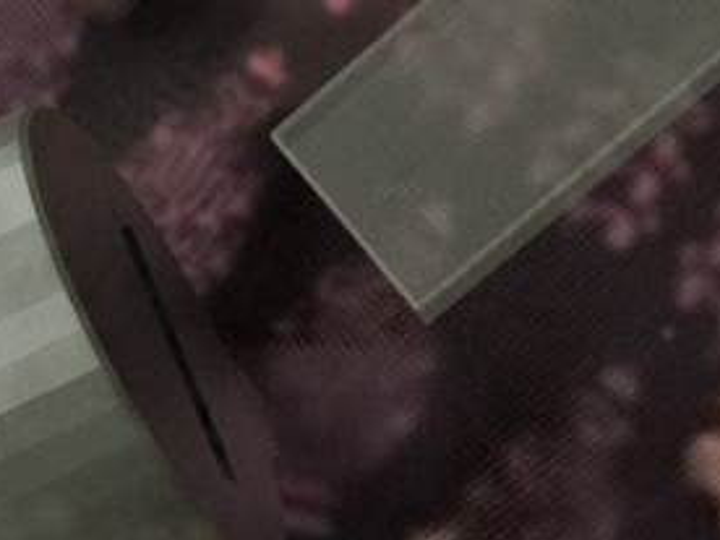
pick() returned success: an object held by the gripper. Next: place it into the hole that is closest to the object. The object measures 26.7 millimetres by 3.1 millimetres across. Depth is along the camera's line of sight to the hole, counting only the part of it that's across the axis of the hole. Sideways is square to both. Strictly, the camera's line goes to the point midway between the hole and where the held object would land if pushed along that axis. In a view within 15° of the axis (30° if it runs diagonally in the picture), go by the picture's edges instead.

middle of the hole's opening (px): [175, 347]
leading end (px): [345, 226]
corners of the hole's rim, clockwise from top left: [110, 206], [130, 224], [239, 485], [224, 478]
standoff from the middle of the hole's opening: 19.6 mm
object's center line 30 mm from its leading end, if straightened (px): [640, 85]
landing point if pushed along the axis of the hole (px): [161, 314]
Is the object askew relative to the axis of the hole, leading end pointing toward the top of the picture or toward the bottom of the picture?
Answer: down
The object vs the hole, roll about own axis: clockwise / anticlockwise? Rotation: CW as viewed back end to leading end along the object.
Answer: clockwise
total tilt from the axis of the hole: 15°
